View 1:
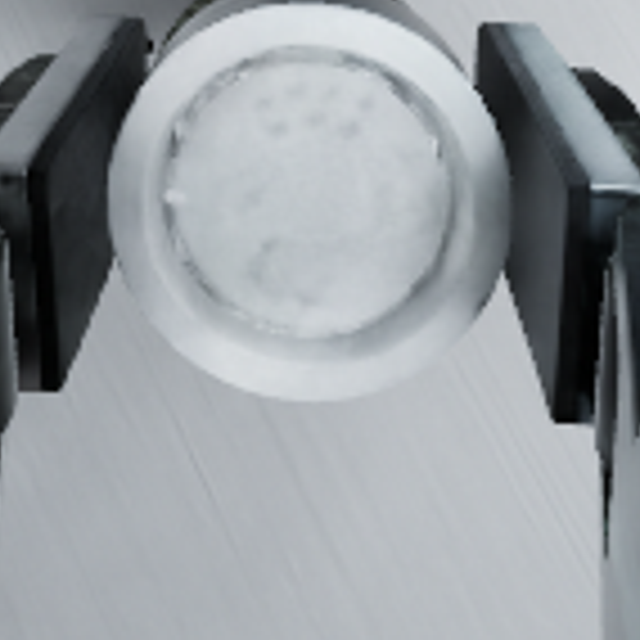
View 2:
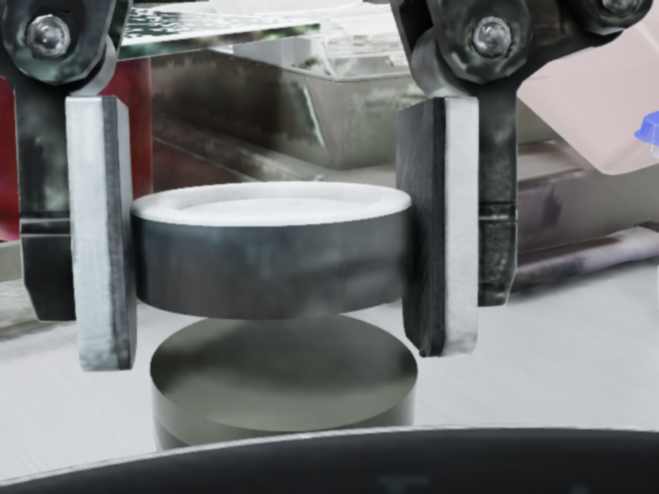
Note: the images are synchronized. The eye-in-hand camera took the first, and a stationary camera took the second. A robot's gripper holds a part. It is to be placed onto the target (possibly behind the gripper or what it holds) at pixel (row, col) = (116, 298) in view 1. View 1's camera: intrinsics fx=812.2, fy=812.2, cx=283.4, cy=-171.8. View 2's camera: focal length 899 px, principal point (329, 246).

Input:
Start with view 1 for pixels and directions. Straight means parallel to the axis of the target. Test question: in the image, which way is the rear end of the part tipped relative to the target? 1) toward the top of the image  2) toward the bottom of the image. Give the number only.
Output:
2
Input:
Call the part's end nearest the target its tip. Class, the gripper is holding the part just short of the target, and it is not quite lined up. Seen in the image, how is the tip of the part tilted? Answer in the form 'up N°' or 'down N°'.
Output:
up 9°
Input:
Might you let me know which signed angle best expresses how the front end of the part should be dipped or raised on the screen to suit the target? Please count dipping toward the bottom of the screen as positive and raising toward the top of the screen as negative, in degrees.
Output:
+9°
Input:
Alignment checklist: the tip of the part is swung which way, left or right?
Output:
left
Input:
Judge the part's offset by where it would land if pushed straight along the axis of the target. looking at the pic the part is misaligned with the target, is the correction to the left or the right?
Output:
to the left
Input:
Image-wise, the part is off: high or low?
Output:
Low
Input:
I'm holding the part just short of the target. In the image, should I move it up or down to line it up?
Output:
up
